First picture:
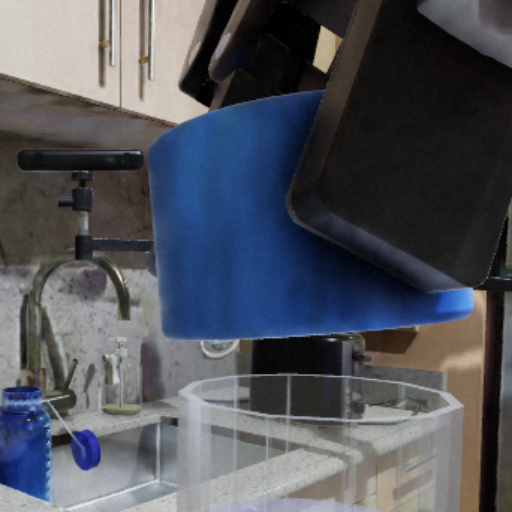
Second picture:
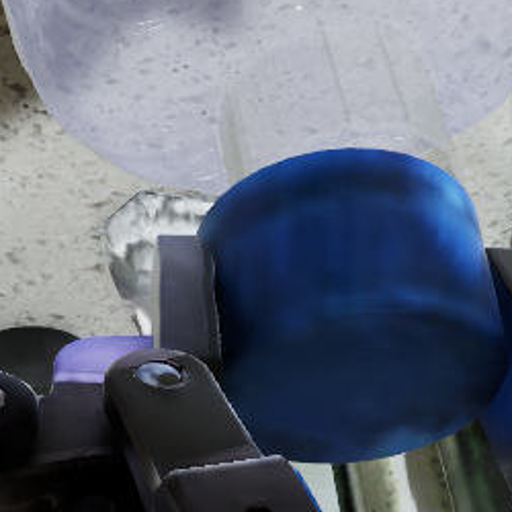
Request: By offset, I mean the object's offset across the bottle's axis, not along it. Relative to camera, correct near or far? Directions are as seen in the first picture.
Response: Near
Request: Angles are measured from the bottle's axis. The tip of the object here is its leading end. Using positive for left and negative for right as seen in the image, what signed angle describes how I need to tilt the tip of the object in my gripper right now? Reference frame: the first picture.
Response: 6°
